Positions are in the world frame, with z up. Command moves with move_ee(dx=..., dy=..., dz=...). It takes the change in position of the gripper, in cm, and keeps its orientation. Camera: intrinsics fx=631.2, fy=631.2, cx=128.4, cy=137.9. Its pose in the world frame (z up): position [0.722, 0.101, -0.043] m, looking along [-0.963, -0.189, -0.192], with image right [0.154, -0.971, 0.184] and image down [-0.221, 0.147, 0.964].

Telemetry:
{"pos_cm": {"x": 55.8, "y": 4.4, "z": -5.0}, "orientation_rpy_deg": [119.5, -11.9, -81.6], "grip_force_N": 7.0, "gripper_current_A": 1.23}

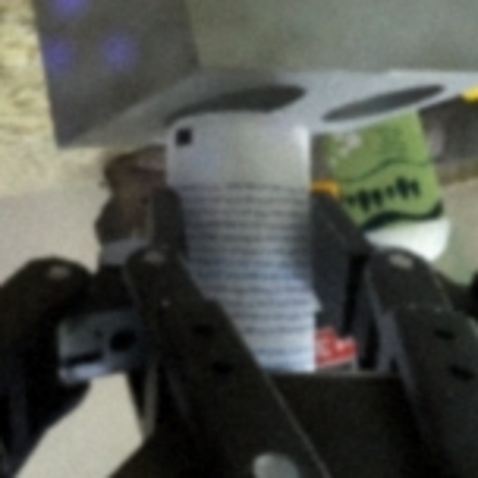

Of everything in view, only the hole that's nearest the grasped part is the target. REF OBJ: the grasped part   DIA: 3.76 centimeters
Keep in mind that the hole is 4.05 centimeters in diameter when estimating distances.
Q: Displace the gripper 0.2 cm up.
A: move_ee(dx=0.0, dy=0.0, dz=0.2)

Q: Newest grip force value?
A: 7.0 N
